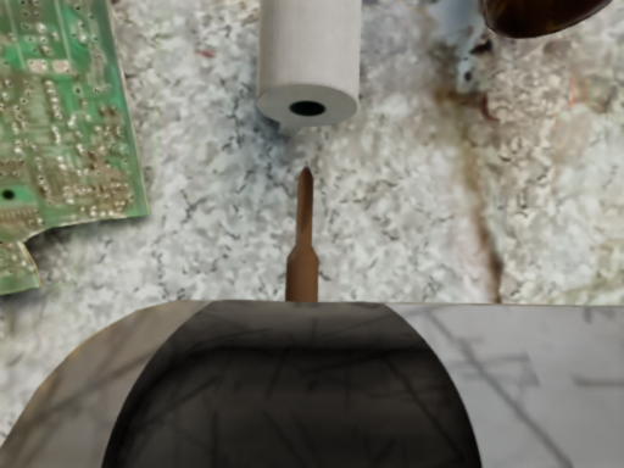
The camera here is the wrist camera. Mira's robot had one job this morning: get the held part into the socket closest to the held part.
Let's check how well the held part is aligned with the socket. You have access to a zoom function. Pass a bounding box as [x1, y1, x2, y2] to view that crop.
[180, 80, 410, 310]
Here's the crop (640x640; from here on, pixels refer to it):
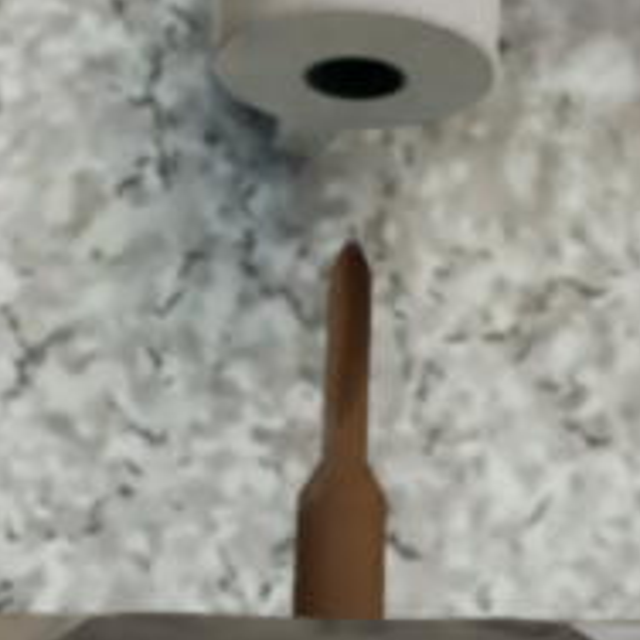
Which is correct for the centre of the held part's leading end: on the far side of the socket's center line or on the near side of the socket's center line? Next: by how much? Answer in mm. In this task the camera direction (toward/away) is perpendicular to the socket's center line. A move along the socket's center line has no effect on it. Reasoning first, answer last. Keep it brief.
Leading end at (352, 219), socket at (355, 79)
Gap along the axis ≈ 18.5 mm
Pushed straight in, it lands at (357, 57)
Its miss has a component of 21.9 px to the near side
Scale that way ≈ 3.67 px/mm
Offset = 21.9 / 3.67 = 6.0 mm
Answer: 6.0 mm to the near side
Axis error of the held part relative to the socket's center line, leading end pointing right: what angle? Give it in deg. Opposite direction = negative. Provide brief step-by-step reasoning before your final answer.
Leading end at (352, 219)
30 mm back along its center line: (343, 479)
If it were straight, that would be at (345, 481)
The difference has a component of 2.5 px left
At about 9.05 px/mm, that's 2.5 / 9.05 = 0.3 mm
Its back end leans asin(0.3 / 30) = 1° that way, so its leading end points right
Answer: 1
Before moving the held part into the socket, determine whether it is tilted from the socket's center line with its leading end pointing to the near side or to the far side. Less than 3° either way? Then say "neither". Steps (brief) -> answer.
If it were straight, the held part would be seen about 76° from end-on
It's seen about 64° from end-on
Its back end leans 76 - 64 = 12° to the near side, so its leading end points to the far side
Answer: Far side
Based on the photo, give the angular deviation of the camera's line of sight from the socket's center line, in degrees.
67
